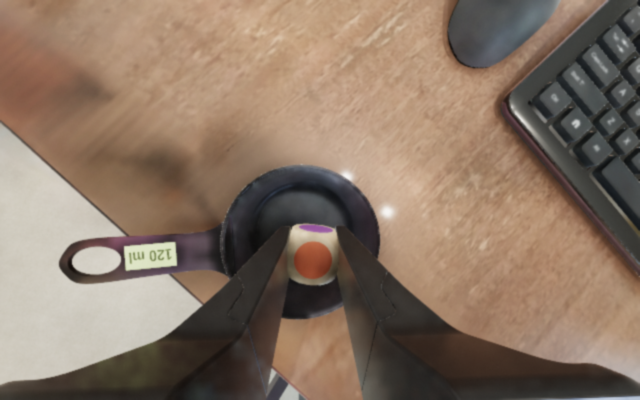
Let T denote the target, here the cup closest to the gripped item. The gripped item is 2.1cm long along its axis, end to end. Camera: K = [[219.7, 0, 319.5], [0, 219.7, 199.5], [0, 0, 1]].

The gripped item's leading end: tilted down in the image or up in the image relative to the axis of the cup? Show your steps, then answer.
Leading end at [313, 245]
20 mm back along its center line: [313, 259]
If it were straight, that would be at [316, 255]
The difference has a component of 3.9 px down in the image
At about 2.52 px/mm, that's 3.9 / 2.52 = 1.5 mm
Its back end leans asin(1.5 / 20) = 4° that way, so its leading end points up in the image
Final answer: up
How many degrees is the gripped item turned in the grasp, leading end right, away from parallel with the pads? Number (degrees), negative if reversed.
0
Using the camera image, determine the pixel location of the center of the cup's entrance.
[302, 242]
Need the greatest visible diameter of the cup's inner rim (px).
154 px
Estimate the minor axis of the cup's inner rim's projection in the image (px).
148 px
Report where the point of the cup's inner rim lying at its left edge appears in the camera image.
[223, 243]
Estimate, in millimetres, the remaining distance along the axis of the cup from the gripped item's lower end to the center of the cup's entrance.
Unclear from nearly end-on: probably 5 to 18 mm. A side view would help.
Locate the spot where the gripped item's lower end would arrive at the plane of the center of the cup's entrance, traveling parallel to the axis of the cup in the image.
[312, 241]
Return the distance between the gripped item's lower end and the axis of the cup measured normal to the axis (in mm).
4.9 mm
